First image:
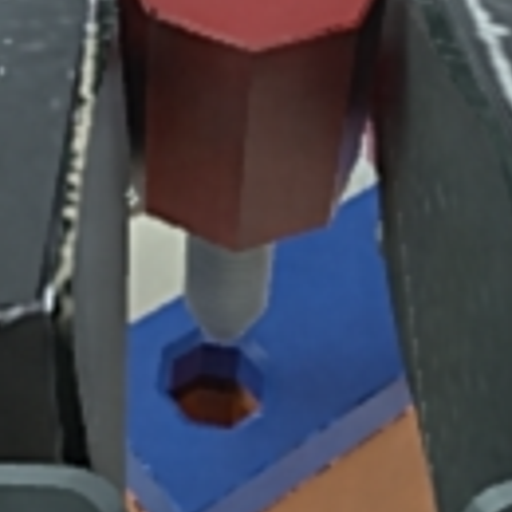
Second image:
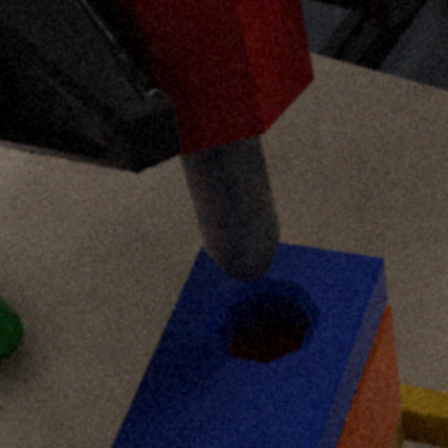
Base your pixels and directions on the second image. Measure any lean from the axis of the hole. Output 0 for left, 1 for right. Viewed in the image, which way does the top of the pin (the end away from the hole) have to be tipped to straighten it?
1
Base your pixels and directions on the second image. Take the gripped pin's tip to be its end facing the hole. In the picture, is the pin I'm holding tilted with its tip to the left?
No
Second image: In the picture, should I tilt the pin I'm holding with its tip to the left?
Yes
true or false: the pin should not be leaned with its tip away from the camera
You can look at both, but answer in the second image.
false
